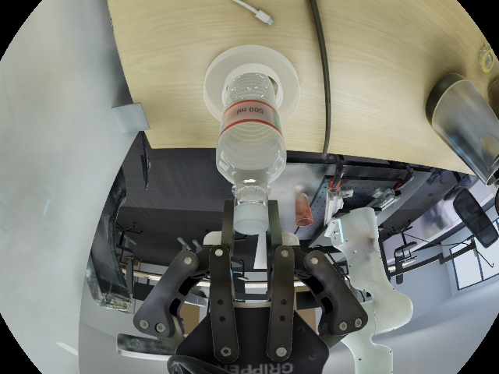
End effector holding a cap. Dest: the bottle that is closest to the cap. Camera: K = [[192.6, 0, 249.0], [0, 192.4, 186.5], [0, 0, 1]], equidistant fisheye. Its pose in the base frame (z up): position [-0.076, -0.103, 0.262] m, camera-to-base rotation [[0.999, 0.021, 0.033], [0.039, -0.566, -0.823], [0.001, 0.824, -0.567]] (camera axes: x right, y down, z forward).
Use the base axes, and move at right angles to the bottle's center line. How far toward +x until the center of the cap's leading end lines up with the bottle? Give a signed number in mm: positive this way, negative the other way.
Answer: 0.1
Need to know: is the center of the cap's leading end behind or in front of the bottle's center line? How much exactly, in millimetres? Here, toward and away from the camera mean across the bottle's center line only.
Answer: Behind, 3.5 mm
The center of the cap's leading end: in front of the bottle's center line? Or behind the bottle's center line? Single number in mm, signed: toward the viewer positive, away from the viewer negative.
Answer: -3.5
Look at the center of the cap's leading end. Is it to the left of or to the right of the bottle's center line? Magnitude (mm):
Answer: Left, 0.3 mm
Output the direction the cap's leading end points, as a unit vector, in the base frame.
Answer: [0.01, -0.10, -0.99]
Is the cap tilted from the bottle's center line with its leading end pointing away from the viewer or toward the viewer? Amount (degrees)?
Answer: Away, 6°
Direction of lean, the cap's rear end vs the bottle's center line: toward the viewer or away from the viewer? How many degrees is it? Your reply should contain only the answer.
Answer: Toward, 6°
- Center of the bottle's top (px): [251, 203]
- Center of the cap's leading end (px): [251, 213]
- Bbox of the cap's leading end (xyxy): [231, 201, 270, 222]
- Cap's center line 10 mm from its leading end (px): [251, 224]
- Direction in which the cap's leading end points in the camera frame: [0.00, -0.76, 0.65]
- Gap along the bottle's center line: 6.1 mm
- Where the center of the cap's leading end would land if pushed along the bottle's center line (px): [251, 205]
